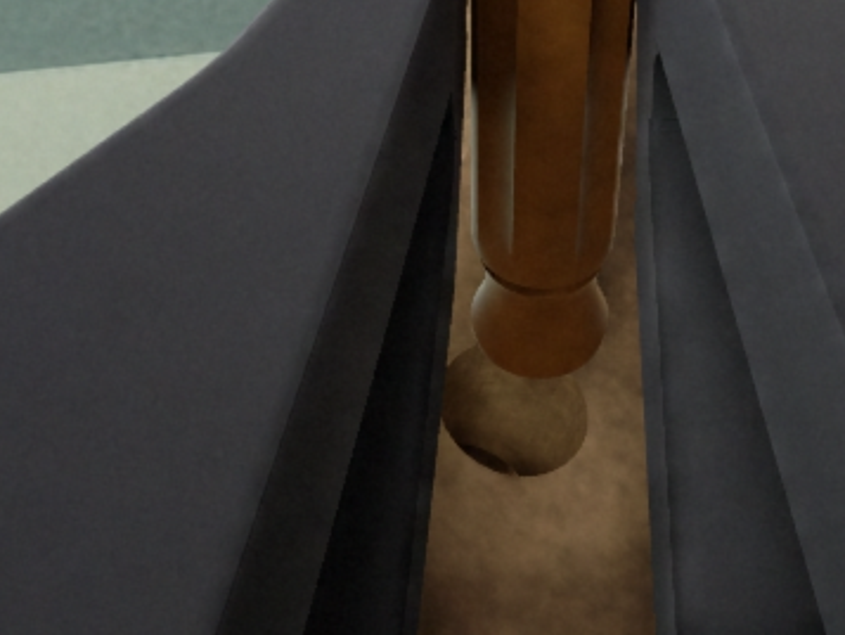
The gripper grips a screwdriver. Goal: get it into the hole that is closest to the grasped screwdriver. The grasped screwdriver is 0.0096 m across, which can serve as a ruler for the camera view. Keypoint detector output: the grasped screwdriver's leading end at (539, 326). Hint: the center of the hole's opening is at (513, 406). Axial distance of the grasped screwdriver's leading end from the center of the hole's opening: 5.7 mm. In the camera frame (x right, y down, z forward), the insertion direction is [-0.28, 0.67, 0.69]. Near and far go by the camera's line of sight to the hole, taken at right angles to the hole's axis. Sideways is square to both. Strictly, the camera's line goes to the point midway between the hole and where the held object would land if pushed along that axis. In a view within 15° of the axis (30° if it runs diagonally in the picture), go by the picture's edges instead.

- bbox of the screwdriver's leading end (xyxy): [470, 271, 607, 383]
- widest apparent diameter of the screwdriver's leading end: 136 px
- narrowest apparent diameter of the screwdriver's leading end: 111 px
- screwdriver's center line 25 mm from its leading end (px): (549, 79)
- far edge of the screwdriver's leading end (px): (562, 275)
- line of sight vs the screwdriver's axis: 36 degrees
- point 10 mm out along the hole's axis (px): (552, 328)
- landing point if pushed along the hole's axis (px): (517, 370)
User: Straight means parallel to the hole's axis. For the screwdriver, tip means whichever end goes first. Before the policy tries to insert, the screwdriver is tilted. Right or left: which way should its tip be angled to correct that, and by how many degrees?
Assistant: Left, 14 degrees
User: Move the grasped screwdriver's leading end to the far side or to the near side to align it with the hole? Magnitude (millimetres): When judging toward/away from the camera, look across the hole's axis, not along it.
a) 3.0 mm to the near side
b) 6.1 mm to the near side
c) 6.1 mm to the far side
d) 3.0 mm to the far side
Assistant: a
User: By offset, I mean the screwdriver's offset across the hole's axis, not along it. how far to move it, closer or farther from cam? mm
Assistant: closer, 3.0 mm
